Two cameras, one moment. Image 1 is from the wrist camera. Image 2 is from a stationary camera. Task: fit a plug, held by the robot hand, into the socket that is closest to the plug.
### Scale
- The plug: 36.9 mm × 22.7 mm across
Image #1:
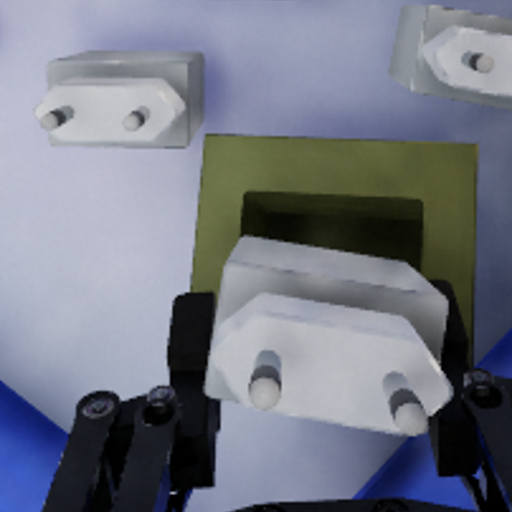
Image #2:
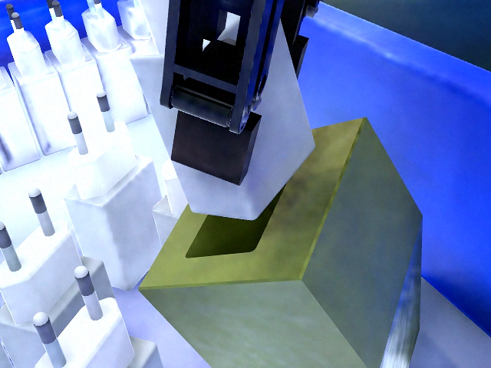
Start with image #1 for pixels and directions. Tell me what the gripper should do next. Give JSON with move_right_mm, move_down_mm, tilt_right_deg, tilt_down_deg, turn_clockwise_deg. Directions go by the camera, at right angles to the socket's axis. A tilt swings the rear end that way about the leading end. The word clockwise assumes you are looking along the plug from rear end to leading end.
{"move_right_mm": 1.8, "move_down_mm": -11.0, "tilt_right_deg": -8, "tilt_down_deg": -12, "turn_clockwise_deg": -6}
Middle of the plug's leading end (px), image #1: (316, 300)
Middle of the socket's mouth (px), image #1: (328, 253)
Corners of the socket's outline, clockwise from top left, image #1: (243, 190), (424, 198), (419, 322), (233, 308)
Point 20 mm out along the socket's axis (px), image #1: (318, 243)
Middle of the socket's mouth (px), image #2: (243, 203)
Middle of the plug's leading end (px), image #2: (255, 179)
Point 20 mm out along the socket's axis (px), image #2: (208, 157)
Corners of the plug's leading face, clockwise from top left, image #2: (255, 143), (317, 147), (255, 222), (190, 213)
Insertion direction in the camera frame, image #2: [0.52, 0.70, 0.49]
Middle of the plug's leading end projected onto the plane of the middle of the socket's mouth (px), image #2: (271, 201)
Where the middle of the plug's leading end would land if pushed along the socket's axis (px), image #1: (321, 303)
